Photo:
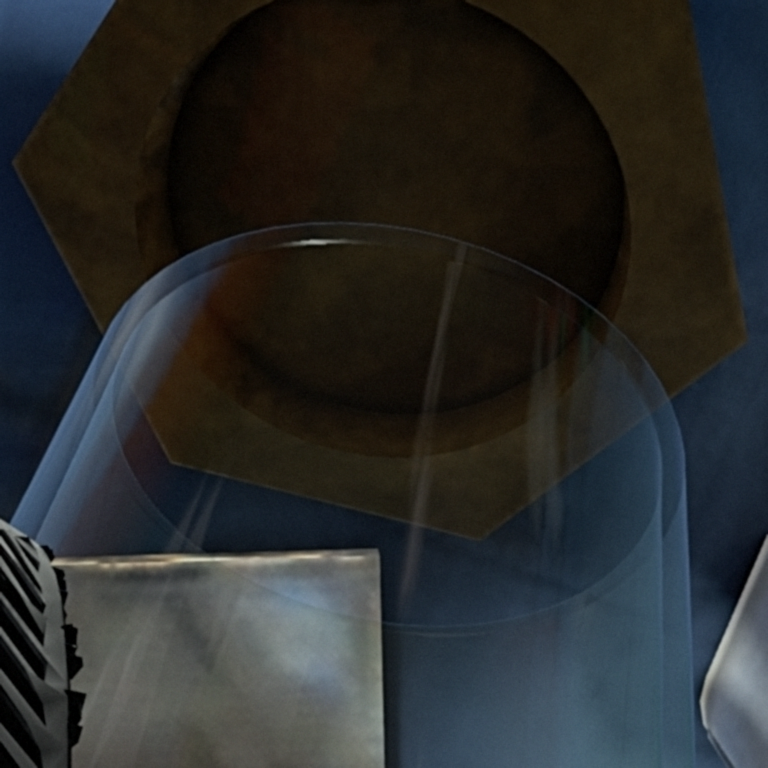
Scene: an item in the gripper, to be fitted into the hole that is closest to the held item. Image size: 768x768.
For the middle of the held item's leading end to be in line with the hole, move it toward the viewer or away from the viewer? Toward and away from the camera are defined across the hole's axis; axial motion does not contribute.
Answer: Toward
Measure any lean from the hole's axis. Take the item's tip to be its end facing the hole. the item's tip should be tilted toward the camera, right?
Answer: no
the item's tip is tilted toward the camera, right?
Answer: yes
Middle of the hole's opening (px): [374, 252]
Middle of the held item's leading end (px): [377, 470]
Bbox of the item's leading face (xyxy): [95, 220, 682, 632]
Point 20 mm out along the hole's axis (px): [350, 307]
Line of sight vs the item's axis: 49°
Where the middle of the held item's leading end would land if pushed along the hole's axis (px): [416, 330]
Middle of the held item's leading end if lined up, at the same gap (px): [321, 375]
